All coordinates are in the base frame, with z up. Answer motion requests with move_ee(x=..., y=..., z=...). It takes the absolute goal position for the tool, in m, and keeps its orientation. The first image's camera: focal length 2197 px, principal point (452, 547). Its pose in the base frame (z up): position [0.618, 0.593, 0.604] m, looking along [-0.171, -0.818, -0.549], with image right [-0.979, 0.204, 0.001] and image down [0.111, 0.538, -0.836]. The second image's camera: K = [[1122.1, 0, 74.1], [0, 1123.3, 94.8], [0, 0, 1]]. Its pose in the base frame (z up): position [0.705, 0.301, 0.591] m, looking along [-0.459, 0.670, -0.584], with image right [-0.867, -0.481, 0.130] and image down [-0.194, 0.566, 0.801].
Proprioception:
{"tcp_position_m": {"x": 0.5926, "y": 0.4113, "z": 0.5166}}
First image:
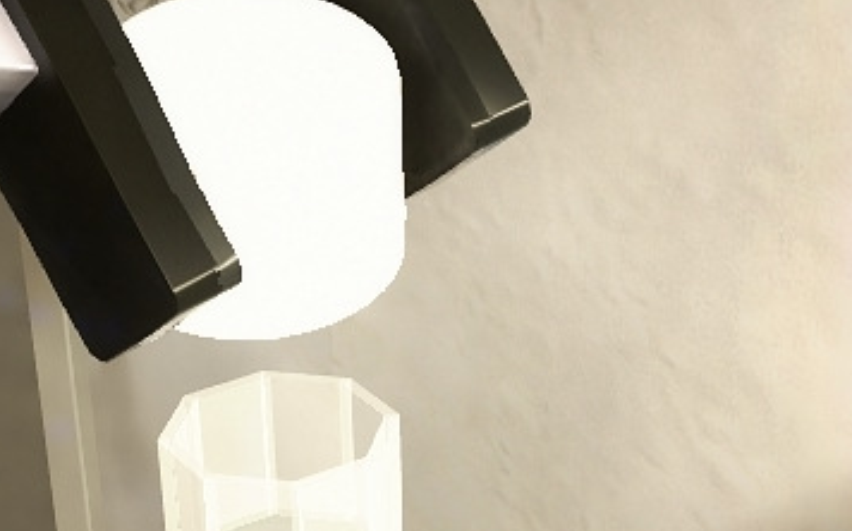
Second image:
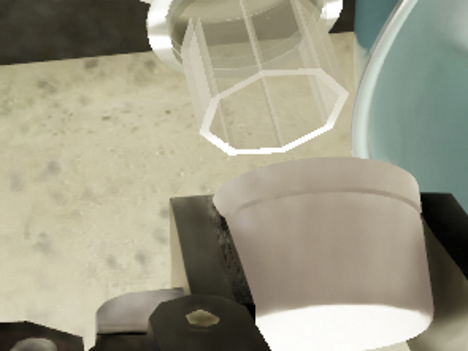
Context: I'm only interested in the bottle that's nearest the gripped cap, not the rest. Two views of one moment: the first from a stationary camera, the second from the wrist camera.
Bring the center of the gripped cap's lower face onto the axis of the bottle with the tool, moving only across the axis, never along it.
move_ee(x=0.5914, y=0.4156, z=0.5166)
